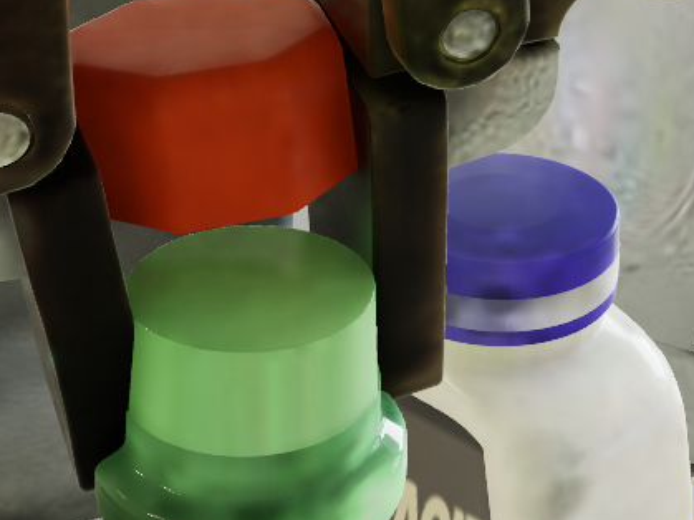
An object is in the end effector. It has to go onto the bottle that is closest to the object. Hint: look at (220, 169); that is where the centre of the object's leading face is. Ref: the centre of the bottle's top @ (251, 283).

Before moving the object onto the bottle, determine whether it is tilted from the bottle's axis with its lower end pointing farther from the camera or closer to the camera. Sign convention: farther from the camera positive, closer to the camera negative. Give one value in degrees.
-2.3

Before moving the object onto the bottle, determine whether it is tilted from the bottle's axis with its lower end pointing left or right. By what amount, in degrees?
7.1 degrees right

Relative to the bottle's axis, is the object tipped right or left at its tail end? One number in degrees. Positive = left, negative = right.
7.1

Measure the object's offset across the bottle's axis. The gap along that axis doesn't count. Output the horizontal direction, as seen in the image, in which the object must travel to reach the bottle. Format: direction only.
right

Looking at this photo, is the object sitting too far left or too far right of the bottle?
It's sitting too far left.

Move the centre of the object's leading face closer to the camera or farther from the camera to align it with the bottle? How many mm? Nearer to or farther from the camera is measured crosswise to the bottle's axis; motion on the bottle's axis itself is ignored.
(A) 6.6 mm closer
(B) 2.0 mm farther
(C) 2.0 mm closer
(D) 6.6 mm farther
A

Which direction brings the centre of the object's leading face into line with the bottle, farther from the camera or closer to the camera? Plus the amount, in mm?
6.6 mm closer

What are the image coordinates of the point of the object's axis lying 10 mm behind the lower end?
(202, 65)

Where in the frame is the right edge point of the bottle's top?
(376, 278)

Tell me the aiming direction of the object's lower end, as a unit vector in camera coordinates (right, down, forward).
[0.04, 0.90, 0.44]

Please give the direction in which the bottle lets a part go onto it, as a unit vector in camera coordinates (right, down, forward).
[-0.09, 0.89, 0.45]

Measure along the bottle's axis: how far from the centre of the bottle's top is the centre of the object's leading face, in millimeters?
8.1 mm

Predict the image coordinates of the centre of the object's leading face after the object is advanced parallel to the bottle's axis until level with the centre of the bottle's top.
(222, 247)

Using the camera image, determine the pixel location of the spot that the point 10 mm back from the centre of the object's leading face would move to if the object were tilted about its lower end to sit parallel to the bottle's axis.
(217, 66)
